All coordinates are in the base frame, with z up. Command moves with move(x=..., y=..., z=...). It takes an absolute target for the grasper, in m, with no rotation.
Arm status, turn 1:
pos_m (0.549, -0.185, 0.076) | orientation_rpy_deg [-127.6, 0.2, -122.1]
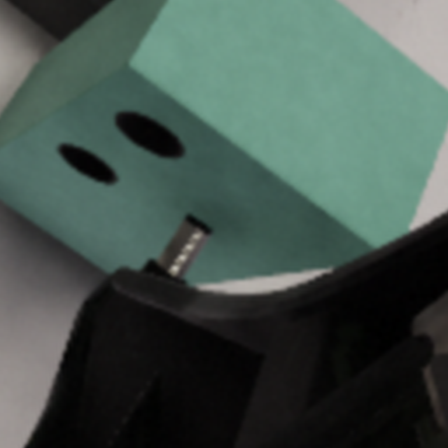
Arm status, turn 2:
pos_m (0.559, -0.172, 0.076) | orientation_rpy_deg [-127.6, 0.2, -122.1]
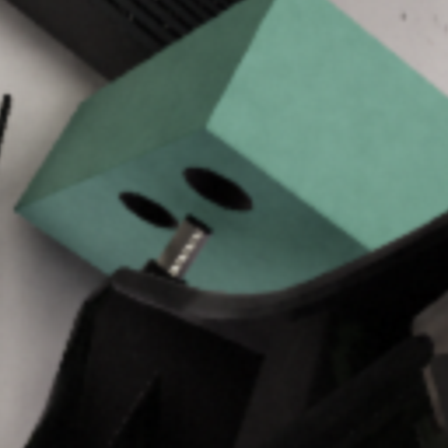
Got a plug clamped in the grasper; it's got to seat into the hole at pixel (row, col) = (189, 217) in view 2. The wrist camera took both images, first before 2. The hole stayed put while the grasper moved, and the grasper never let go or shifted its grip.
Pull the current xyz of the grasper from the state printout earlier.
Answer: (0.559, -0.172, 0.076)
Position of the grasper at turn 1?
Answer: (0.549, -0.185, 0.076)
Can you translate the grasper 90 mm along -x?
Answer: move(x=0.469, y=-0.172, z=0.076)
